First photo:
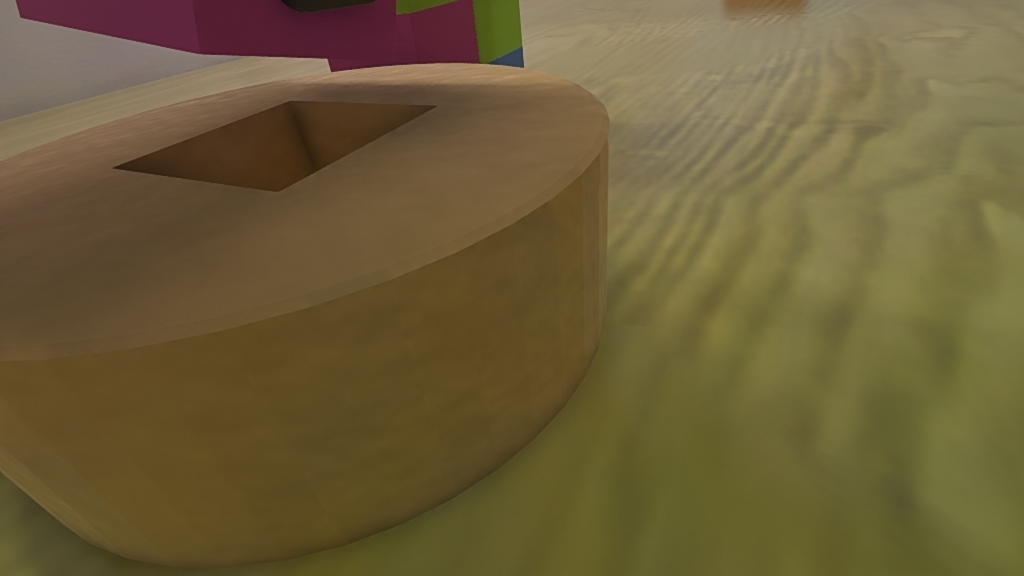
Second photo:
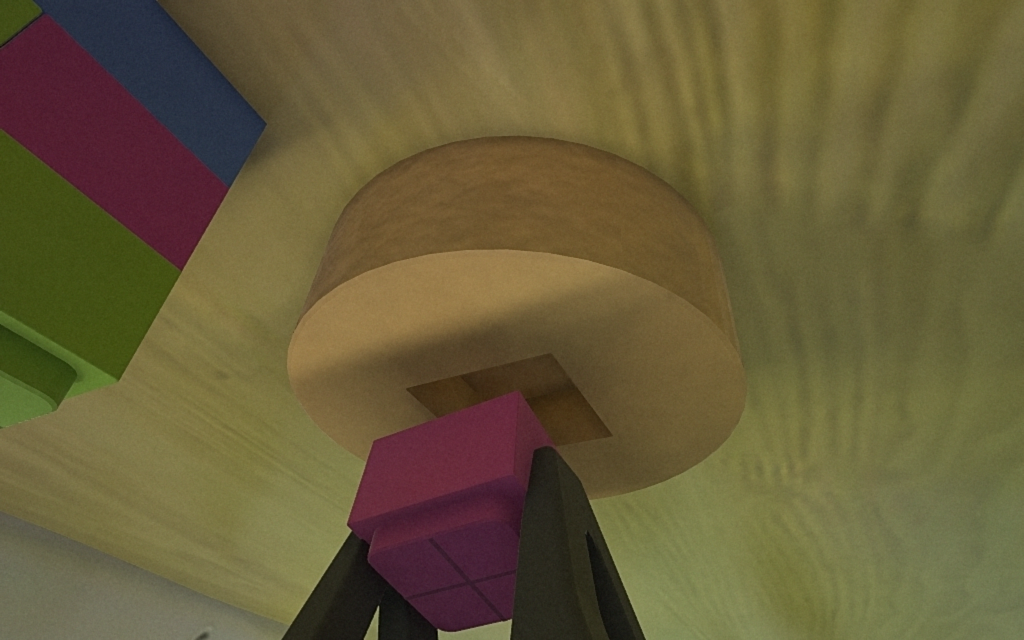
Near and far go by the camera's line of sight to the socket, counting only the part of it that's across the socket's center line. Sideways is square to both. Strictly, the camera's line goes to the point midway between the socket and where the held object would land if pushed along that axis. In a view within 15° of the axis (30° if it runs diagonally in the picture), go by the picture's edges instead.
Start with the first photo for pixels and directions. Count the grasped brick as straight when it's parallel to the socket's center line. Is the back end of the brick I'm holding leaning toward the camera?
No.

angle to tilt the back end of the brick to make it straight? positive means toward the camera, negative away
+2°

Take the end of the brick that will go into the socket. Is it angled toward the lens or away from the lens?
Toward the lens

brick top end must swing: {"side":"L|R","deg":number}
{"side":"L","deg":15}

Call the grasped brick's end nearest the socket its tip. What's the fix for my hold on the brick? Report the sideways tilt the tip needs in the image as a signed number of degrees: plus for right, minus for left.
15°

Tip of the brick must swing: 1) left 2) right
2

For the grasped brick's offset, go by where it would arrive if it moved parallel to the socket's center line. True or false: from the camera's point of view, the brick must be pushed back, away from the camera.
False

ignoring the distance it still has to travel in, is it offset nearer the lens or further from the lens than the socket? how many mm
further from the lens, 5 mm

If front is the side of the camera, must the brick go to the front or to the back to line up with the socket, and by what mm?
To the front, 5 mm.

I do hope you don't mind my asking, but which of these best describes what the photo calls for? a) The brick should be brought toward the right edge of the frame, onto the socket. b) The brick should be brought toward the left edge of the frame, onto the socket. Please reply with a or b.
a

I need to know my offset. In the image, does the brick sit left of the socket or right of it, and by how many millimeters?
Left of it, 3 mm

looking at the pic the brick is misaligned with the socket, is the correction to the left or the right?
to the right
